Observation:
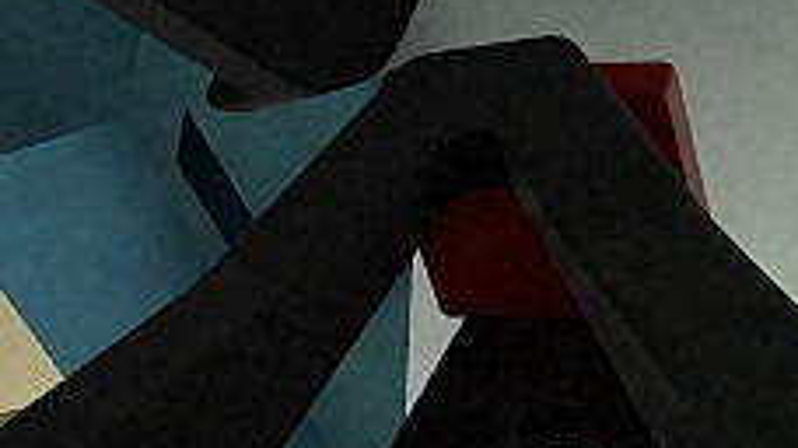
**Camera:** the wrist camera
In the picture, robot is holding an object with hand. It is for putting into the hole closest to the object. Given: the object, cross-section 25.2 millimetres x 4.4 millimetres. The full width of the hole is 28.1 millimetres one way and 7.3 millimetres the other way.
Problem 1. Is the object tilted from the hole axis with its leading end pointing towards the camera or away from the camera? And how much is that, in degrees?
away, 6°
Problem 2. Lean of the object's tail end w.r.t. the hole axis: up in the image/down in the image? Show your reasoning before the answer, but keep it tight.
Leading end at [412, 197]
20 mm back along its center line: [636, 197]
If it were straight, that would be at [631, 133]
The difference has a component of 62.7 px down in the image
At about 12.1 px/mm, that's 62.7 / 12.1 = 5.2 mm
Its tail end leans asin(5.2 / 20) = 15° that way, so its leading end points up in the image
=> down
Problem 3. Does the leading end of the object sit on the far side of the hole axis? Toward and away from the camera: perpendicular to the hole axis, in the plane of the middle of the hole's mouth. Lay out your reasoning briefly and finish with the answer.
Leading end at [412, 197], hole at [249, 245]
Gap along the axis ≈ 17.2 mm
Pushed straight in, it lands at [233, 249]
Its miss has a component of 16.6 px towards the camera
Scale that way ≈ 4.06 px/mm
Offset = 16.6 / 4.06 = 4.1 mm
=> no
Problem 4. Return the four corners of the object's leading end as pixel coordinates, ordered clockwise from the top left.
[382, 67], [453, 285], [440, 320], [367, 101]
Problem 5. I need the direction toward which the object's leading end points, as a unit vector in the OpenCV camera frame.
[-0.93, 0.05, 0.37]
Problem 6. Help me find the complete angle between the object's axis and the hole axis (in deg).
16°
